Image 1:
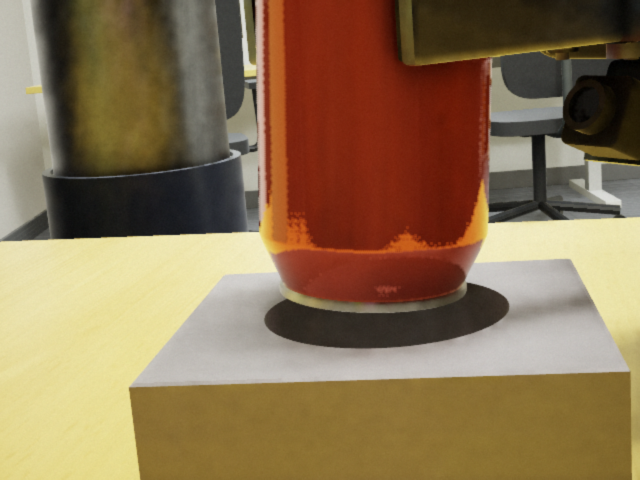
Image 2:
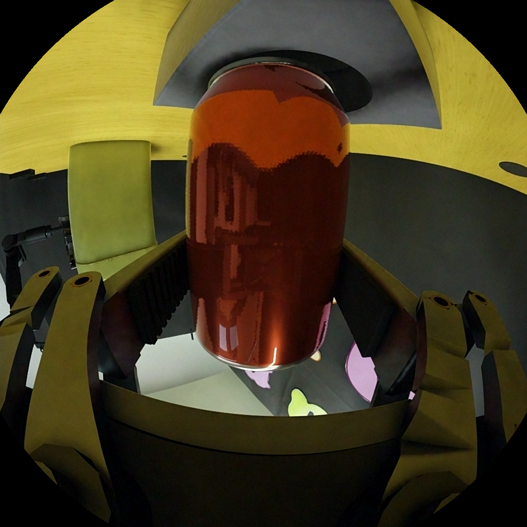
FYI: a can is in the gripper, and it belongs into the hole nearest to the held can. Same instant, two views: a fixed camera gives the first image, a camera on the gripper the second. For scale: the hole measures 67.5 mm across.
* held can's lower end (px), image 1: [372, 289]
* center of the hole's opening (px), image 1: [385, 309]
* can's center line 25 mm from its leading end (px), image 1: [372, 203]
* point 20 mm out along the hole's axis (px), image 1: [381, 238]
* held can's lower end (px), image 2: [271, 91]
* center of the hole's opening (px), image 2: [295, 91]
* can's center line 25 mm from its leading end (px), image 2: [269, 142]
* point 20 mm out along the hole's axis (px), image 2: [293, 130]
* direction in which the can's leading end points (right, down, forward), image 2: [0.05, -0.95, -0.31]
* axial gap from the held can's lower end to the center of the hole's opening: 3.0 mm
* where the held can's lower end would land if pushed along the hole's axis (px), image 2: [272, 85]
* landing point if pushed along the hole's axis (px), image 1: [373, 299]
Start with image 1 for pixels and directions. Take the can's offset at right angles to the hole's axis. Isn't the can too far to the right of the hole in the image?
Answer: No
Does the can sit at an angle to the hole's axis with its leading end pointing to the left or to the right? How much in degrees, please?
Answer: left, 3.9°
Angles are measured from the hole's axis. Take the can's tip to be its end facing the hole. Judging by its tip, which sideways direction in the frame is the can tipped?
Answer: Left
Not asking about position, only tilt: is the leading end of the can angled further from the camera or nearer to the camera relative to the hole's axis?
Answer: nearer
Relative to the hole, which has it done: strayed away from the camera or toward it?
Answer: away
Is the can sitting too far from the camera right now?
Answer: Yes
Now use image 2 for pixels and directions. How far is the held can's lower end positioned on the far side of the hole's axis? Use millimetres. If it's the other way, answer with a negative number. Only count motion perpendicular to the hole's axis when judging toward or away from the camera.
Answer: -3.9
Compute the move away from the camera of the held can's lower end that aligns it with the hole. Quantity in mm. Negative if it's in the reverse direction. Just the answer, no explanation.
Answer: 3.9
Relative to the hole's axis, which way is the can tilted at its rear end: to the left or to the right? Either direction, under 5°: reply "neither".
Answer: neither
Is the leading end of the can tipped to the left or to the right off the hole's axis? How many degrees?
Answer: left, 1.2°
